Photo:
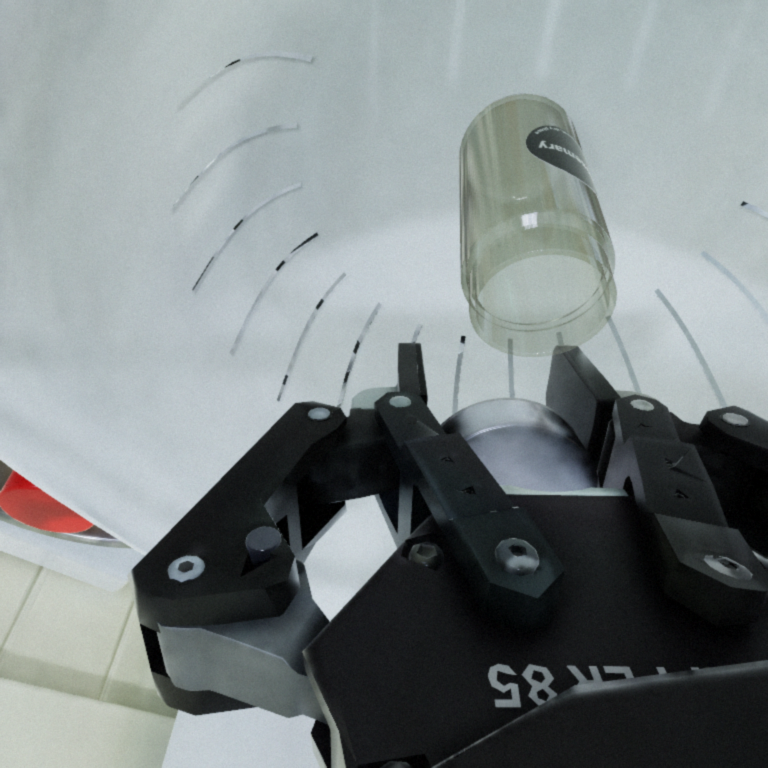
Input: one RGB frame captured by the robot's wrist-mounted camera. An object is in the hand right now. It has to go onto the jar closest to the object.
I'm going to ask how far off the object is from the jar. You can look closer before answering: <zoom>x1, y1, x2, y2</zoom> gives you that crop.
<zoom>250, 160, 690, 600</zoom>
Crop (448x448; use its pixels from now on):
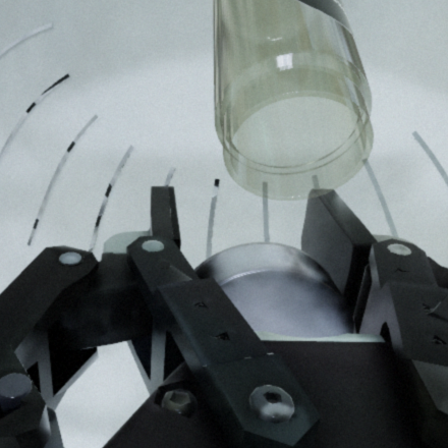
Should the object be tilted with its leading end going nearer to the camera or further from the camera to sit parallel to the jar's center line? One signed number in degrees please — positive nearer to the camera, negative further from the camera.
24
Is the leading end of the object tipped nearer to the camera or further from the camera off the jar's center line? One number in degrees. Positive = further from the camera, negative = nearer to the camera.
24
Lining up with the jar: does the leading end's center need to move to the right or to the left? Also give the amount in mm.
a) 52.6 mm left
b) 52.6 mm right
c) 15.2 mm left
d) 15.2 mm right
d
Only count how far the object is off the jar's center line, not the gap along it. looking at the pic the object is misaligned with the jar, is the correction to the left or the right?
to the right
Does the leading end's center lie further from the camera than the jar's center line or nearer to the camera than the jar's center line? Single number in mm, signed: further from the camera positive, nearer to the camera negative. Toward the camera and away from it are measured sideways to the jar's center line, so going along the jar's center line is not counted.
26.3
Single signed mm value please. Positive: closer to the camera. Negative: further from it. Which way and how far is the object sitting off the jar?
-26.3
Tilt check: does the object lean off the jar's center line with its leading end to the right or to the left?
left
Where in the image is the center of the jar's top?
x=296, y=151
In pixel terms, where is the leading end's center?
x=254, y=315
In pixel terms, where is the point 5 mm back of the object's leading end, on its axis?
x=258, y=326
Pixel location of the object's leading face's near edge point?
x=237, y=243
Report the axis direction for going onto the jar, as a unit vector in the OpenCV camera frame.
[0.09, -0.76, 0.64]
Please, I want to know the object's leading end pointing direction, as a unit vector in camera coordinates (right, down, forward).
[-0.01, -0.41, 0.91]
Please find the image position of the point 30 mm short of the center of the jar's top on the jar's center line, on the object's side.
x=309, y=238
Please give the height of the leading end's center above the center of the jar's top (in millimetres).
33.6
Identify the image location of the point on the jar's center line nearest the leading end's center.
x=311, y=251
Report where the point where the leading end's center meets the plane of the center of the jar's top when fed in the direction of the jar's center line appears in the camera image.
x=248, y=221
